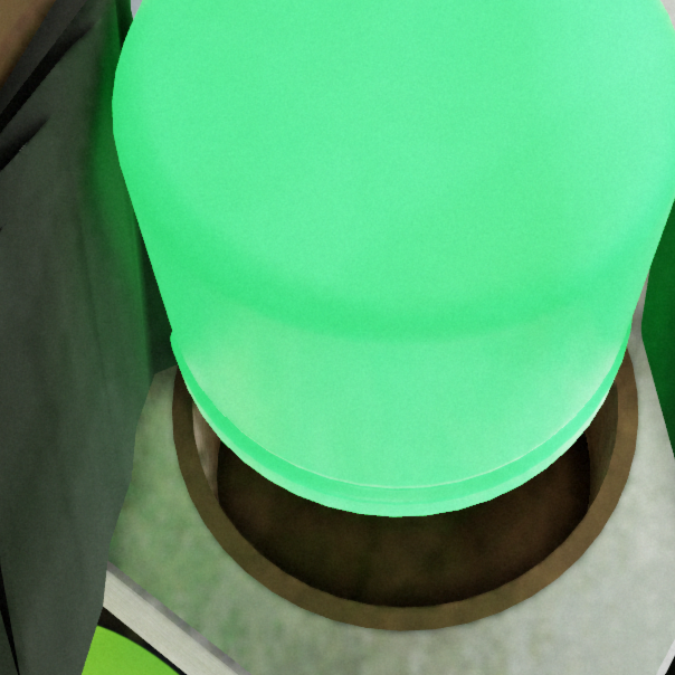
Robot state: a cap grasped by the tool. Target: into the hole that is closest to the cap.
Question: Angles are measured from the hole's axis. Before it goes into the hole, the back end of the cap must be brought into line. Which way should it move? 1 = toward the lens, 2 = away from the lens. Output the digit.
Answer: 2
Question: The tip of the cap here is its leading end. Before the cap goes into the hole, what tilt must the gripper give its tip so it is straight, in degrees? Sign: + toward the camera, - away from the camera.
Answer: +3°
